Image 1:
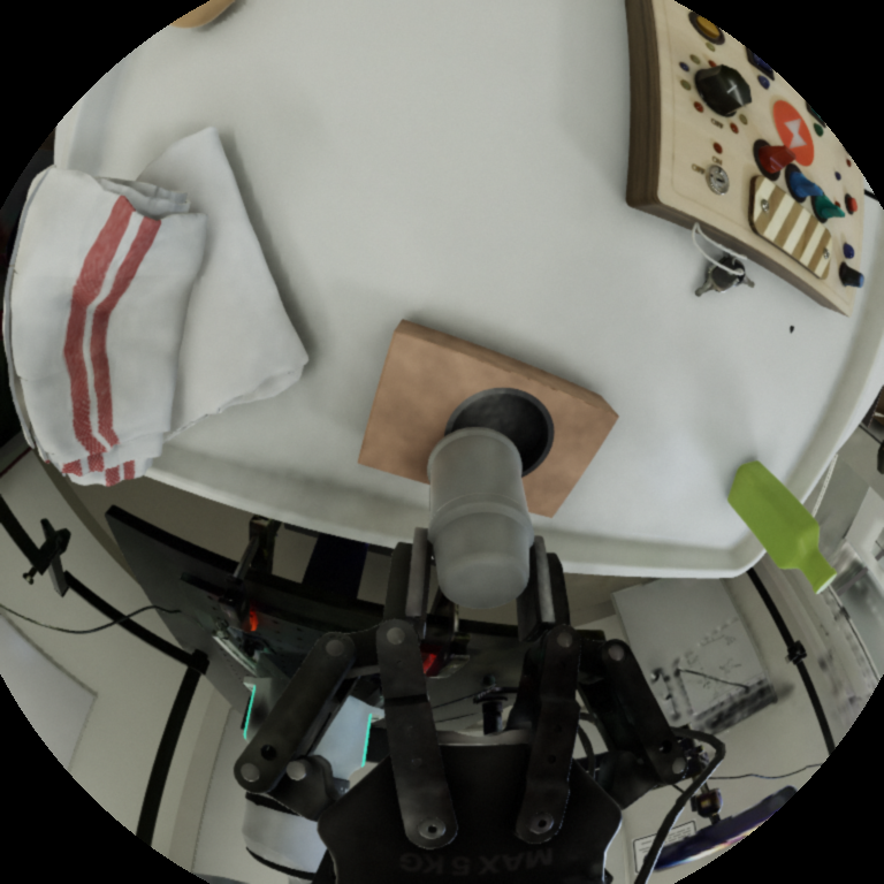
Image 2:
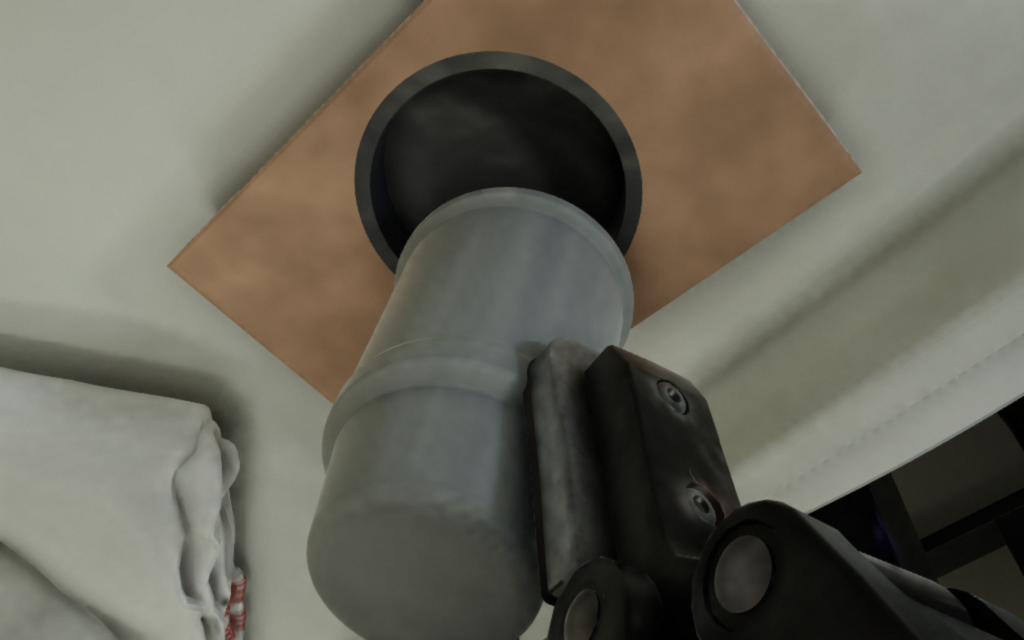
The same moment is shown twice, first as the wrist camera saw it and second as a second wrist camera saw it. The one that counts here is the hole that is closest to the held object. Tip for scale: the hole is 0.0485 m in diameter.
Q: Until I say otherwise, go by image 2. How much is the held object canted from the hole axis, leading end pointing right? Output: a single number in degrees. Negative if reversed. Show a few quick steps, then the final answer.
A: Leading end at [513, 297]
50 mm back along its center line: [459, 470]
If it were straight, that would be at [480, 479]
The difference has a component of 22.8 px left
At about 7.21 px/mm, that's 22.8 / 7.21 = 3.2 mm
Its rear end leans asin(3.2 / 50) = 4° that way, so its leading end points right
Answer: 4

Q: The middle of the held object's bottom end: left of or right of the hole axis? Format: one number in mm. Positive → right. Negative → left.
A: 7.3

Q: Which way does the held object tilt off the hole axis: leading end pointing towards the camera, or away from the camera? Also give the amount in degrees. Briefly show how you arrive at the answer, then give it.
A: If it were straight, the held object would be seen about 31° from end-on
It's seen about 30° from end-on
Its rear end leans 31 - 30 = 1° towards the camera, so its leading end points away from the camera
Answer: 1° away

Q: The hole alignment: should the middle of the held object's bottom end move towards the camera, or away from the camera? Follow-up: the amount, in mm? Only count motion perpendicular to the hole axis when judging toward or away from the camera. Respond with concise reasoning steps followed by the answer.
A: Image 2: leading end at [513, 297], hole at [496, 198]
Image 1: leading end at [474, 468], hole at [500, 439]
Let g be the gap along the axis, d the offset away from image 2's camera, and s the offset to the right in image 2
s ≈ 7.3 mm
In image 2 it looks 17.0 mm out along the axis: 0.42 g + 0.91 d - 0.05 s = 17.0
In image 1 it looks 10.9 mm out along the axis: 0.53 g + 0.85 s = 10.9
Solving: g = 8.9 mm, d = 15.0 mm
Answer: 15.0 mm towards
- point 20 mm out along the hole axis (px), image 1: [505, 462]
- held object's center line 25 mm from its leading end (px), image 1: [477, 500]
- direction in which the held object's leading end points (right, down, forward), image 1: [0.03, -0.47, 0.88]
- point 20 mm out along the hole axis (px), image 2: [483, 246]
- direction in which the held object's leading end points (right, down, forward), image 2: [0.15, -0.51, 0.85]
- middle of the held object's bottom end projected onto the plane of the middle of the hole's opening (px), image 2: [518, 274]
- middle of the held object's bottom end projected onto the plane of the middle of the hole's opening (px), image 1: [473, 458]

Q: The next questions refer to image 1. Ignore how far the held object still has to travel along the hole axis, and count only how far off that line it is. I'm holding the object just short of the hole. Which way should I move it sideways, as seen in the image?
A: Right.

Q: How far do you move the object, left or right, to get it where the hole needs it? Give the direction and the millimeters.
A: 14.4 mm right
